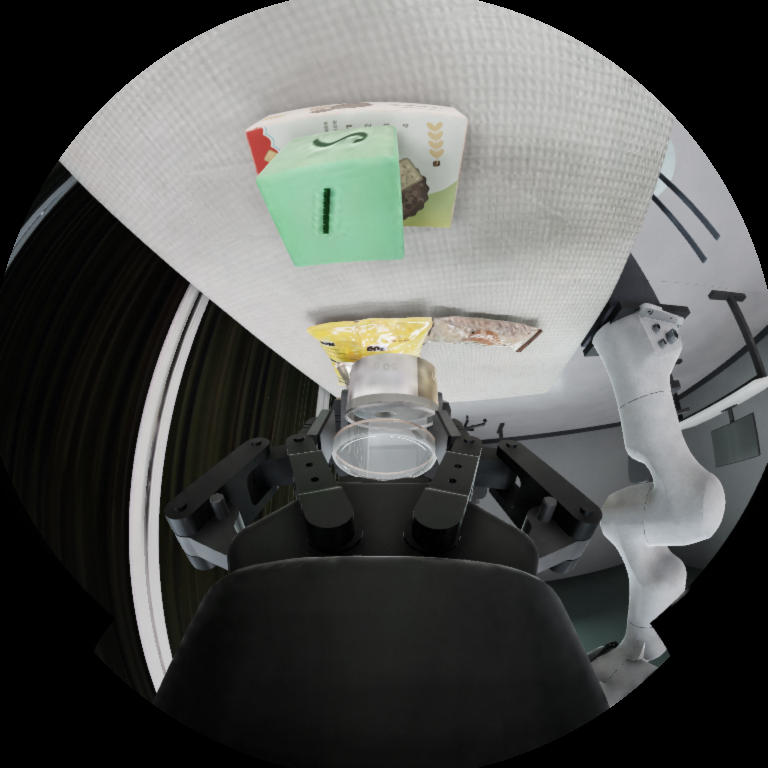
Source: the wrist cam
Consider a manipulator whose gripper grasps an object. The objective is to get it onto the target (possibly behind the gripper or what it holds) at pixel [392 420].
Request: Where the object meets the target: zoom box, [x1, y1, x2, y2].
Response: [310, 370, 480, 540]
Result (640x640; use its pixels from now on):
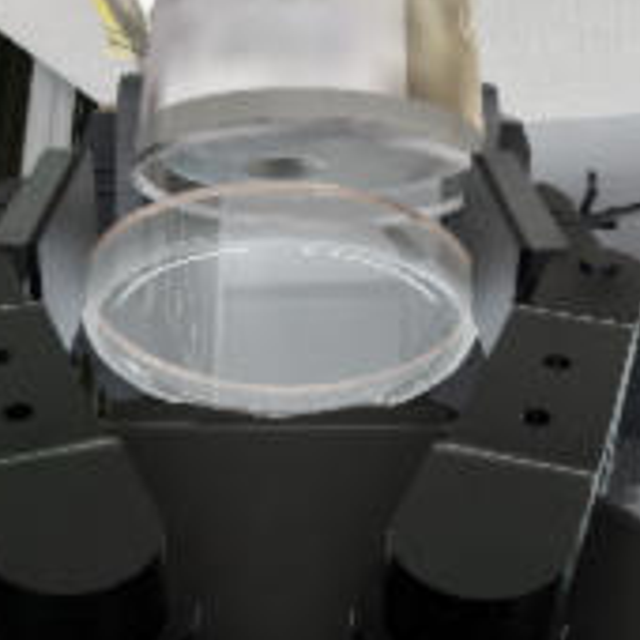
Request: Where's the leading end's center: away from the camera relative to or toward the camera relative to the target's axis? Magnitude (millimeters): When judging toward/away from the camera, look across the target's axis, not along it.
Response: Unclear from this view: somewhere between 3 mm toward and 8 mm away. A closer look or another angle would help.
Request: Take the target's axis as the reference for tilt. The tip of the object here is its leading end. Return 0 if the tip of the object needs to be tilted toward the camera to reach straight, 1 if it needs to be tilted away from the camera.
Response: 0
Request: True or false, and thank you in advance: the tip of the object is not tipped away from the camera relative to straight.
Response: False
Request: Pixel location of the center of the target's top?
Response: (309, 191)
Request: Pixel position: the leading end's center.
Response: (280, 300)
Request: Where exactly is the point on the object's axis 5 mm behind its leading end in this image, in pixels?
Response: (280, 327)
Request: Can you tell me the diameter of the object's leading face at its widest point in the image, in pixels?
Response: 395
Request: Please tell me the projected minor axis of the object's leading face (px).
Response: 208
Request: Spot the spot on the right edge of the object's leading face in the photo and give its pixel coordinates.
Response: (476, 301)
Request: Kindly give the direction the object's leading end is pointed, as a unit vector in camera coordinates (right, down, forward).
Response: [0.02, -0.70, 0.71]
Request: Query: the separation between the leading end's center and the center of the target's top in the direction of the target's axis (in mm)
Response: 18
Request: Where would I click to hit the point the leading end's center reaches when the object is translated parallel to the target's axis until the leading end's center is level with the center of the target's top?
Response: (283, 190)
